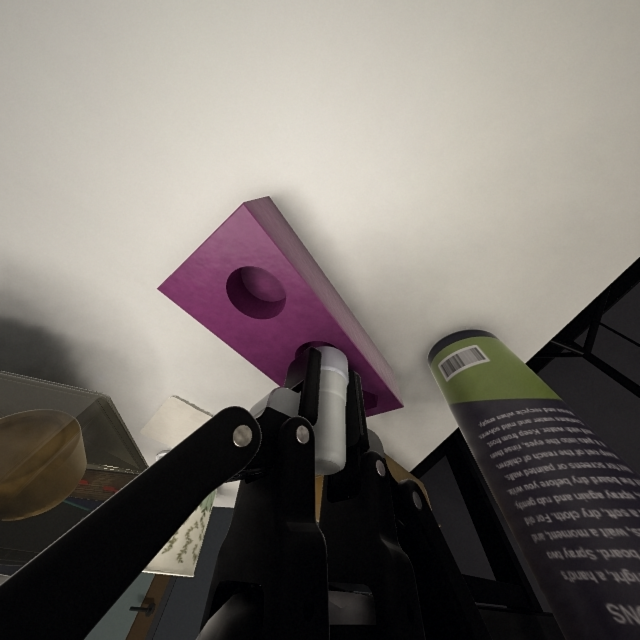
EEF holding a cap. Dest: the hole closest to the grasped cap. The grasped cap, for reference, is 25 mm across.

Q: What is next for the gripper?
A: Shift the cap 4.4 mm to the left. Then guide it straight in.
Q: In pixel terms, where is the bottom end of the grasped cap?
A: [325, 361]
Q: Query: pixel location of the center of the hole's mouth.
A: [318, 358]
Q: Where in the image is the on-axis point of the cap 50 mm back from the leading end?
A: [320, 463]
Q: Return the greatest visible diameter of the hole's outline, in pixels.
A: 48 px
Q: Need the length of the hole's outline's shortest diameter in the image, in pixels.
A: 33 px
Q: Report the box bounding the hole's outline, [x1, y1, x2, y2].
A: [294, 341, 342, 374]
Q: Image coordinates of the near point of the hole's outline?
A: [319, 341]
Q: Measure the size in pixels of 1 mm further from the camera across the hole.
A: 1.2
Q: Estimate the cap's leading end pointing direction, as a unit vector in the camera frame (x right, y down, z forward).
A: [0.07, -0.60, 0.80]
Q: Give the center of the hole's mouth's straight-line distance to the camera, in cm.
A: 11.8 cm
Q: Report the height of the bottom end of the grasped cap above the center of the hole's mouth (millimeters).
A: 2.5 mm
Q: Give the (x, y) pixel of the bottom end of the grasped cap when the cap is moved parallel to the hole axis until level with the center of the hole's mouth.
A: [325, 358]
